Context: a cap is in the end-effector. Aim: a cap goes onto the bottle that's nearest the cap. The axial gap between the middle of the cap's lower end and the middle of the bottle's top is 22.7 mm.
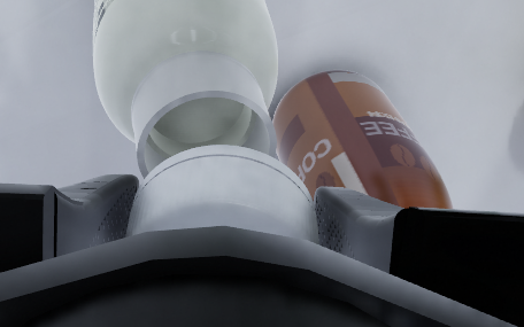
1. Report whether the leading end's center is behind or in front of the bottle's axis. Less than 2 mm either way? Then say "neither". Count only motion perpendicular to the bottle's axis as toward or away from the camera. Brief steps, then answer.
Leading end at (223, 224), bottle at (207, 151)
Gap along the axis ≈ 22.7 mm
Pushed straight on, it lands at (208, 160)
Its miss has a component of 9.0 px away from the viewer
Scale that way ≈ 3.39 px/mm
Offset = 9.0 / 3.39 = 2.7 mm
=> Behind
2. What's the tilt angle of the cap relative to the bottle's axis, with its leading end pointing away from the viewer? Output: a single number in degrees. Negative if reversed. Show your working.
If it were straight, the cap would be seen about 43° from end-on
It's seen about 38° from end-on
Its rear end leans 43 - 38 = 5° toward the viewer, so its leading end points away from the viewer
=> 5
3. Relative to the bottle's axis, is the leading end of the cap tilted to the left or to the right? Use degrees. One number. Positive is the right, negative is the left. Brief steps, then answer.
Leading end at (223, 224)
10 mm back along its center line: (221, 255)
If it were straight, that would be at (231, 257)
The difference has a component of 9.2 px to the left
At about 5.07 px/mm, that's 9.2 / 5.07 = 1.8 mm
Its rear end leans asin(1.8 / 10) = 10° that way, so its leading end points to the right
=> 10
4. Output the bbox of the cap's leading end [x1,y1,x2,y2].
[131, 144, 316, 294]
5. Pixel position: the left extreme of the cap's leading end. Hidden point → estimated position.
(134, 235)
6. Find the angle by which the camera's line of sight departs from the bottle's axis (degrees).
36
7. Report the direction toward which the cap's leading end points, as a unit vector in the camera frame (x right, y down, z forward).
[0.06, -0.46, 0.89]
